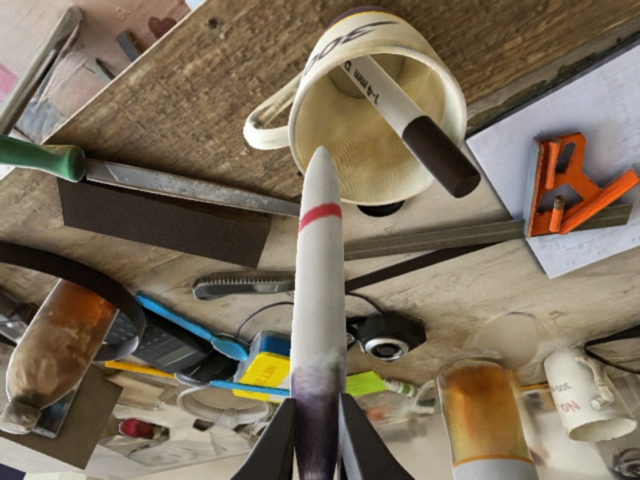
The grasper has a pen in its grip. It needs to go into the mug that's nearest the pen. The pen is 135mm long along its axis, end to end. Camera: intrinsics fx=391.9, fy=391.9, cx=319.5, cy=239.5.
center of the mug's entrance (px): [375, 137]
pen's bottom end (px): [322, 146]
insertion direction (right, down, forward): [0.01, -0.71, 0.70]
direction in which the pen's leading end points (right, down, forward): [0.01, -0.78, 0.62]
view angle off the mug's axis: 32 degrees
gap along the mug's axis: 12.9 mm
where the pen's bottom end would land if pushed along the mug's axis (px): [322, 132]
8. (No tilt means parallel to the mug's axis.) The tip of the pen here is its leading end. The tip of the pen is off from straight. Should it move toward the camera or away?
away
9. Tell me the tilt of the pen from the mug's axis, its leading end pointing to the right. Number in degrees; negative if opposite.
1
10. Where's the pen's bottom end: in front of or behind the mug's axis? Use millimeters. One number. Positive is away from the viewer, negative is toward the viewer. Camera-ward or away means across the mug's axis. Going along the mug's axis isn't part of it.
-5.8
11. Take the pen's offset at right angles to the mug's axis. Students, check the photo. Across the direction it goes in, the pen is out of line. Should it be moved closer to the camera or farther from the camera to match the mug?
Farther
